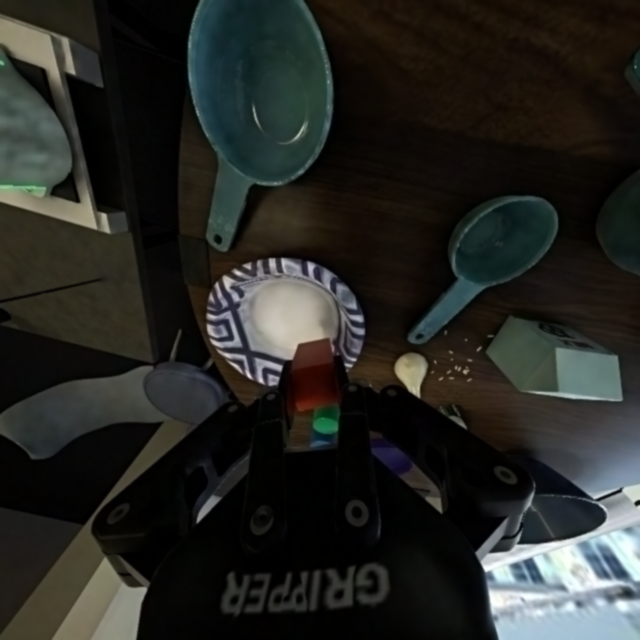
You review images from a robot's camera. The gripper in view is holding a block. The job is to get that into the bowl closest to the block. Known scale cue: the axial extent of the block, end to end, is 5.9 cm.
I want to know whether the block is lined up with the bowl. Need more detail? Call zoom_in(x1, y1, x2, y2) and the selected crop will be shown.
zoom_in(120, 100, 510, 490)
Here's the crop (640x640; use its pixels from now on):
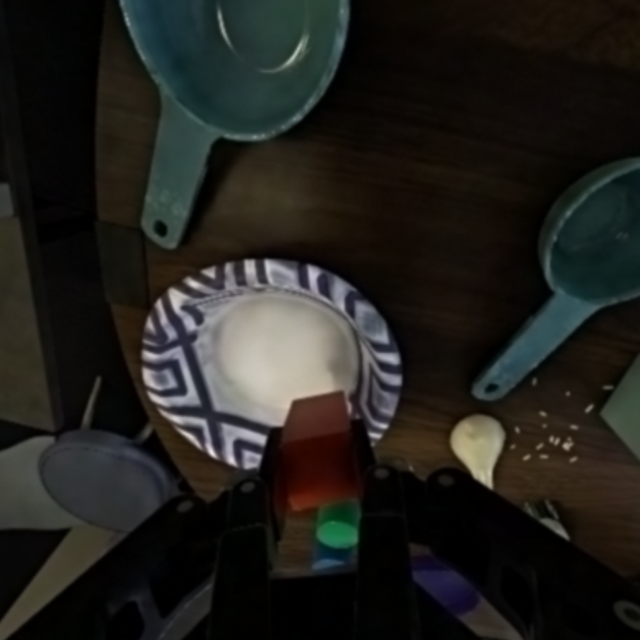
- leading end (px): (323, 419)
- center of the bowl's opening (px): (269, 388)
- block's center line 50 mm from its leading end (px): (320, 461)
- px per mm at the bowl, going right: 1.7
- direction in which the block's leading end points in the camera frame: [0.01, -0.19, 0.98]
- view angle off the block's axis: 20.5 degrees
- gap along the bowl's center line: 12.8 mm
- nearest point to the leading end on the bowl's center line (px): (264, 401)
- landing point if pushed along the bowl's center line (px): (325, 405)
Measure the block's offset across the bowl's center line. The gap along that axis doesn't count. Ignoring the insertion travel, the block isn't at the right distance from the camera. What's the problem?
It's too far from the camera.
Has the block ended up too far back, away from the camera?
Yes
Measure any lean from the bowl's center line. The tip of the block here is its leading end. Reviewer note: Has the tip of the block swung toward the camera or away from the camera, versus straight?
The tip has swung 20.0° away from the camera.
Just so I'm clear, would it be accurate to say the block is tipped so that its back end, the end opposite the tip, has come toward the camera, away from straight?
Yes
